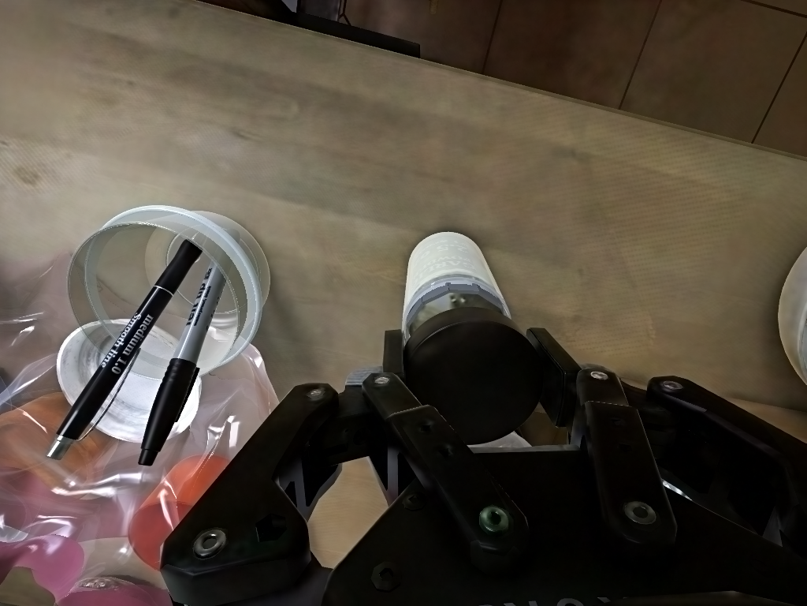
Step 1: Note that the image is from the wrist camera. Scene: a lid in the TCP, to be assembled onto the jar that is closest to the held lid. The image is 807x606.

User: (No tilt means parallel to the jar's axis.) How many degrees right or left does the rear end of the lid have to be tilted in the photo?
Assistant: 4° left.
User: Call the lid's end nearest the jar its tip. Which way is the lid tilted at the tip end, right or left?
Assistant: Left
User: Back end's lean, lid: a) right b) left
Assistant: a
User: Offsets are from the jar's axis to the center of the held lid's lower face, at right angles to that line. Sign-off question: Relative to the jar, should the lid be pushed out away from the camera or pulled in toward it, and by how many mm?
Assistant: In toward the camera, 4.3 mm
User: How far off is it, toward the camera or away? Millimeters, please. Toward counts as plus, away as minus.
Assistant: -4.3 mm
